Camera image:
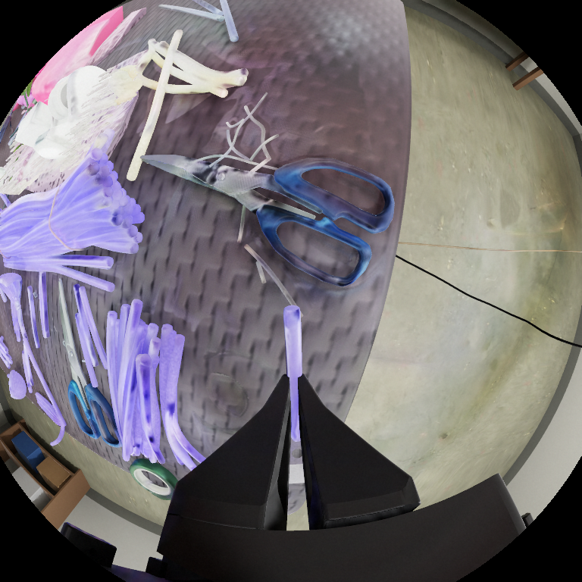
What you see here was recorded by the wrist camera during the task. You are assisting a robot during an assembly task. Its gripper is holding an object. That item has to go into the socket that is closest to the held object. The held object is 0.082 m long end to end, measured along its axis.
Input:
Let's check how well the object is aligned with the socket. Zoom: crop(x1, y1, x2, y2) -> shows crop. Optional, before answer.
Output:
crop(240, 390, 350, 500)
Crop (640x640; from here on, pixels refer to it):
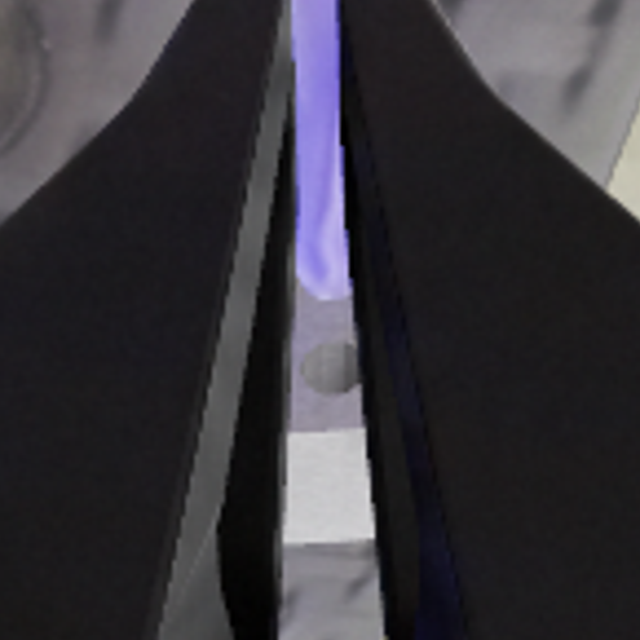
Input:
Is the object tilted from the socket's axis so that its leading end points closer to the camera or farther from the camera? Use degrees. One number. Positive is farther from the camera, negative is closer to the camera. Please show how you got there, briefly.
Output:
Leading end at (331, 282)
30 mm back along its center line: (322, 77)
If it were straight, that would be at (327, 96)
The difference has a component of 19.1 px farther from the camera
At about 8.52 px/mm, that's 19.1 / 8.52 = 2.2 mm
Its back end leans asin(2.2 / 30) = 4° that way, so its leading end points closer to the camera
=> -4
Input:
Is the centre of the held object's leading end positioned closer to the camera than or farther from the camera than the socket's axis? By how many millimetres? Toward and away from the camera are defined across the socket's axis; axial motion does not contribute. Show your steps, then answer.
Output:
Leading end at (331, 282), socket at (334, 368)
Gap along the axis ≈ 30.2 mm
Pushed straight in, it lands at (333, 413)
Its miss has a component of 45.2 px closer to the camera
Scale that way ≈ 6.98 px/mm
Offset = 45.2 / 6.98 = 6.5 mm
=> 6.5 mm closer
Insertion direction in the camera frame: [0.03, 0.94, 0.35]
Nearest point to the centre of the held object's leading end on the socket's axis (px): (332, 231)
